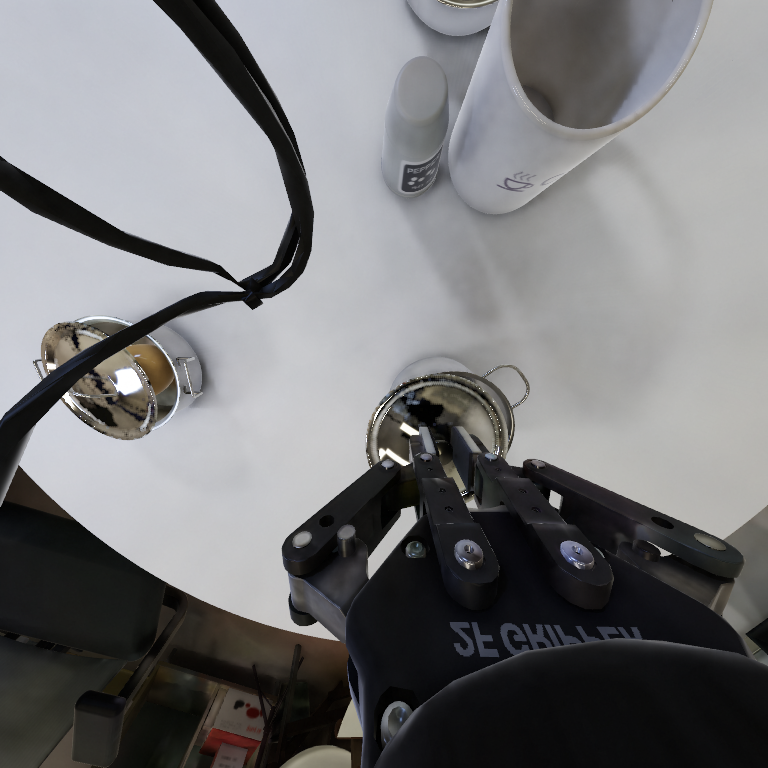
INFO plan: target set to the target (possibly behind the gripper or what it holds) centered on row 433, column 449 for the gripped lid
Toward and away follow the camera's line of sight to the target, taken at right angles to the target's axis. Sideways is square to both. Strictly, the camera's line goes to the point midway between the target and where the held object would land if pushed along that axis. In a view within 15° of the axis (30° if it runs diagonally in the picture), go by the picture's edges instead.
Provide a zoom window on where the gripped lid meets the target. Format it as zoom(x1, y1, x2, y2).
zoom(300, 260, 600, 560)
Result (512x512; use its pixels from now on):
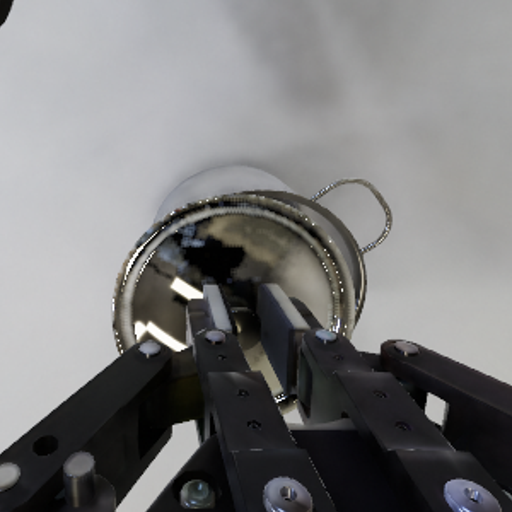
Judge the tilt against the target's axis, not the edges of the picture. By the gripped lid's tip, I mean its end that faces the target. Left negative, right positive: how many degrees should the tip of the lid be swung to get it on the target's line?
3.9°
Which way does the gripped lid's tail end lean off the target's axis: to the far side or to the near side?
near side
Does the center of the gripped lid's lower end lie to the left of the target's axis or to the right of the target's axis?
left
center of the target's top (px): (255, 296)
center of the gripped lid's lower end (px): (231, 312)
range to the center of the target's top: 19.5 cm
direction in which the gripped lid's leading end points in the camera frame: [0.01, -0.14, 0.99]
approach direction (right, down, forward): [0.01, -0.29, 0.96]
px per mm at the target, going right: 2.4
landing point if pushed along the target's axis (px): (227, 301)
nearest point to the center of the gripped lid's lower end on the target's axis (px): (260, 308)
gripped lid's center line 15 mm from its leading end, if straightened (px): (238, 333)
